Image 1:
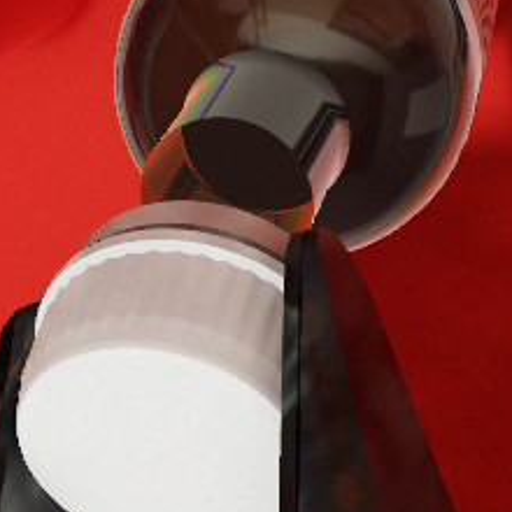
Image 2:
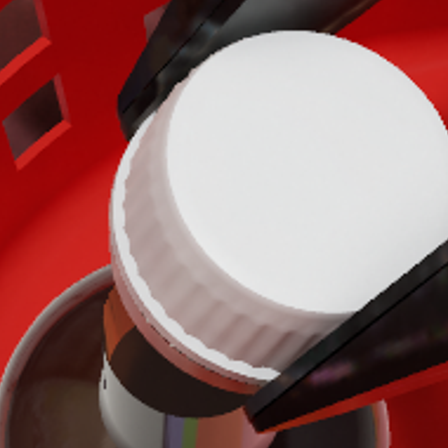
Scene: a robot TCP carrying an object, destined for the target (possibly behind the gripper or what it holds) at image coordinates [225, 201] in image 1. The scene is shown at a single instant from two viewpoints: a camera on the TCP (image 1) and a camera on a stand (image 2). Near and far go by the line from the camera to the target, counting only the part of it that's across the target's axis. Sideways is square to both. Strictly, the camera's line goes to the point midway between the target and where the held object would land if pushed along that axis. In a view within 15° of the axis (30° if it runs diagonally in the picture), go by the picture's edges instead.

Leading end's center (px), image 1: [205, 310]
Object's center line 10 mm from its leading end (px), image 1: [176, 404]
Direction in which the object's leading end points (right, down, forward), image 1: [0.23, -0.64, 0.73]
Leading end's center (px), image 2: [251, 258]
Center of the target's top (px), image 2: [194, 328]
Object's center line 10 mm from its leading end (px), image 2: [292, 201]
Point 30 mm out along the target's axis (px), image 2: [202, 163]
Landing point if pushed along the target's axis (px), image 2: [245, 315]
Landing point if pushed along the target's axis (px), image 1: [238, 245]
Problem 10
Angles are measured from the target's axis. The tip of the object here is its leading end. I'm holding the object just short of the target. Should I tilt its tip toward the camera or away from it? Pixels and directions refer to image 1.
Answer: Away from the camera.
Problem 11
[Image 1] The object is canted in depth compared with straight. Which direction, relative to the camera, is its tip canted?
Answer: Toward the camera
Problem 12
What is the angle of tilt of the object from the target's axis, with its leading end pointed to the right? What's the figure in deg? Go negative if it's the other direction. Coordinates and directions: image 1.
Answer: -7
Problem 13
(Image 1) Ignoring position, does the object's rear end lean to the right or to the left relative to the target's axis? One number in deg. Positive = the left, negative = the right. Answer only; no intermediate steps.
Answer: -7
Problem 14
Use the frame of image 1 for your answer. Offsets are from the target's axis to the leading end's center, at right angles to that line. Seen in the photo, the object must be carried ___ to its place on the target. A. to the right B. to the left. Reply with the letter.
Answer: B
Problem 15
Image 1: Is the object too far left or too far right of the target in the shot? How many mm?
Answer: Right, 3 mm
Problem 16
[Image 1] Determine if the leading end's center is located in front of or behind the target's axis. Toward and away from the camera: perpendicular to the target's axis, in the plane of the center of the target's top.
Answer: Behind
